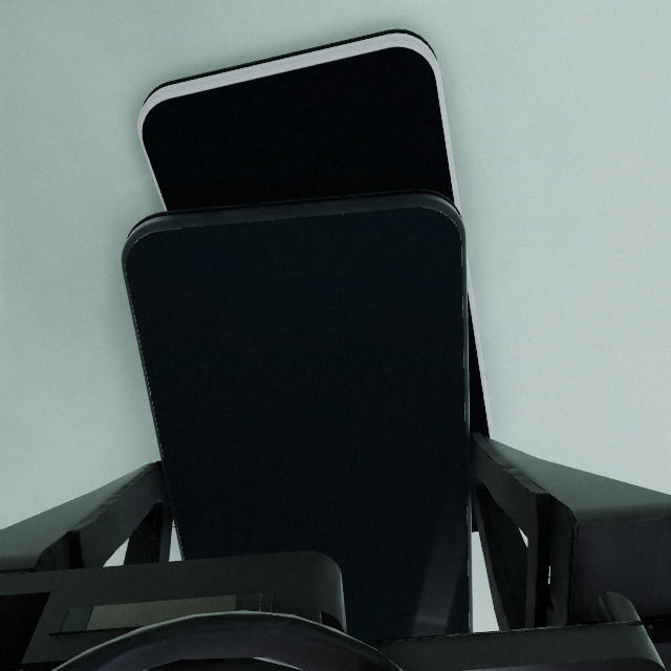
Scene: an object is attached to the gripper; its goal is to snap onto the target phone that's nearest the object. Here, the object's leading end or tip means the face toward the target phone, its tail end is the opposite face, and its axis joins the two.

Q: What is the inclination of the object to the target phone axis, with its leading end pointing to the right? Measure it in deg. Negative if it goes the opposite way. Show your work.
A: Leading end at (319, 473)
10 mm back along its center line: (319, 495)
If it were straight, that would be at (319, 499)
The difference has a component of 0.5 px to the right
At about 3.82 px/mm, that's 0.5 / 3.82 = 0.1 mm
Its tail end leans asin(0.1 / 10) = 1° that way, so its leading end points to the left
So: -1
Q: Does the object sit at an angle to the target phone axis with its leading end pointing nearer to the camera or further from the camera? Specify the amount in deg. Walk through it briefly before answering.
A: If it were straight, the object would be seen about 41° from end-on
It's seen about 34° from end-on
Its tail end leans 41 - 34 = 7° nearer to the camera, so its leading end points further from the camera
So: Further, 7°
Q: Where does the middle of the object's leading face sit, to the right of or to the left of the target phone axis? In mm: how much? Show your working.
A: Leading end at (319, 473), target phone at (347, 352)
Gap along the axis ≈ 14.1 mm
Pushed straight on, it lands at (319, 441)
Its miss has a component of 29.3 px to the left
Scale that way ≈ 3.59 px/mm
Offset = 29.3 / 3.59 = 8.2 mm
So: Left, 8.2 mm
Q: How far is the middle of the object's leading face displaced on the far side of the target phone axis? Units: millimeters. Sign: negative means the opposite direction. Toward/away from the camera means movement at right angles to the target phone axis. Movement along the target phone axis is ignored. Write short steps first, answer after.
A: Leading end at (319, 473), target phone at (347, 352)
Gap along the axis ≈ 14.1 mm
Pushed straight on, it lands at (319, 441)
Its miss has a component of 87.9 px further from the camera
Scale that way ≈ 2.92 px/mm
Offset = 87.9 / 2.92 = 30.1 mm
So: 30.1
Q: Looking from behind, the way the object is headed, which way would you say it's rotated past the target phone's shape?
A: Clockwise.
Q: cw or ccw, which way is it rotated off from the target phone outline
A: cw
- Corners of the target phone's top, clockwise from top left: (128, 107), (431, 36), (504, 528), (291, 564)
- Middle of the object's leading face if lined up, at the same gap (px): (348, 382)
